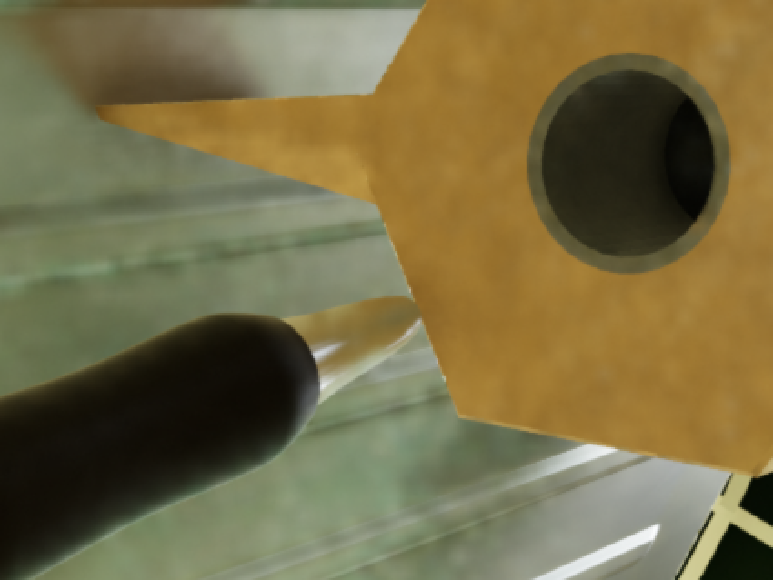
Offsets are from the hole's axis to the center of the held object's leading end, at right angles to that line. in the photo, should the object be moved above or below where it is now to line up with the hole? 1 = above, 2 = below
1
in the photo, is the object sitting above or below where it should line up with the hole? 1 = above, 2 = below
2
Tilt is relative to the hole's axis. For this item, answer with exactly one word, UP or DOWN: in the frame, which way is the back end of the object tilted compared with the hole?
DOWN
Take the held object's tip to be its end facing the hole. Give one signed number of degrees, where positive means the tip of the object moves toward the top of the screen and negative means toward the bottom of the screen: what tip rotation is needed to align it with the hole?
-9
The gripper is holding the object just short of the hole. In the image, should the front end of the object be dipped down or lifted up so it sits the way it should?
down
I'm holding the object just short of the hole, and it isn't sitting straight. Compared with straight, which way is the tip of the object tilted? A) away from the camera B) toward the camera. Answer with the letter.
B
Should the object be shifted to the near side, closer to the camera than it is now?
Yes
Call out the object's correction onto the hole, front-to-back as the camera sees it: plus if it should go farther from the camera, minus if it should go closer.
-10.4 mm
